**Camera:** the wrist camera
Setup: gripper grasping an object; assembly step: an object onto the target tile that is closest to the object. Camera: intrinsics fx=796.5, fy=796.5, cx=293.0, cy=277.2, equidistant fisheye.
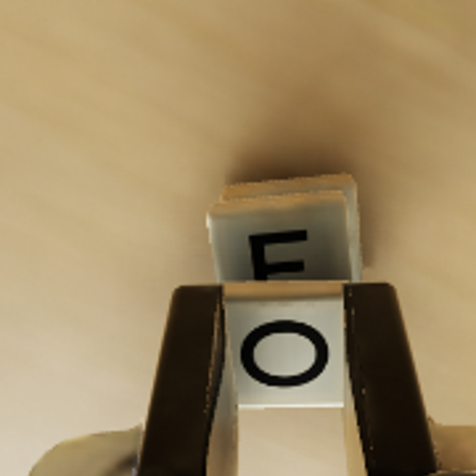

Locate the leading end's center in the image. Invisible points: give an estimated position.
[284, 338]

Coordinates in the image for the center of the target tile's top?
[283, 268]

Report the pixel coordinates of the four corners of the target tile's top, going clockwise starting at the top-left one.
[204, 213], [348, 198], [356, 319], [224, 332]

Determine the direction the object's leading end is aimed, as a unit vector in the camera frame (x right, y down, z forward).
[-0.02, -0.49, 0.87]

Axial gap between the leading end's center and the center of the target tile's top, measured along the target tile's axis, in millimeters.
4.3 mm

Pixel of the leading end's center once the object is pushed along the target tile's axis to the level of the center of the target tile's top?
[284, 320]

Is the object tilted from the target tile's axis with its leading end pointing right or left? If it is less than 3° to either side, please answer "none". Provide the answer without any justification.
none

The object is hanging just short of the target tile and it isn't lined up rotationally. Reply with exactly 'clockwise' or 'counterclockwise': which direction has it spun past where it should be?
clockwise

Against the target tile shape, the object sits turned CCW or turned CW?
CW

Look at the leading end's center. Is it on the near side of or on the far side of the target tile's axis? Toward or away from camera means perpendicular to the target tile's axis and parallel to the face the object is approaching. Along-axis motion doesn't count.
Far side

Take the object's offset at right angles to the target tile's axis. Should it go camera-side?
Yes.

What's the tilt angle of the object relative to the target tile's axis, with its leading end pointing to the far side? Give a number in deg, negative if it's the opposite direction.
1

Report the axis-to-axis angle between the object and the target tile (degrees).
1
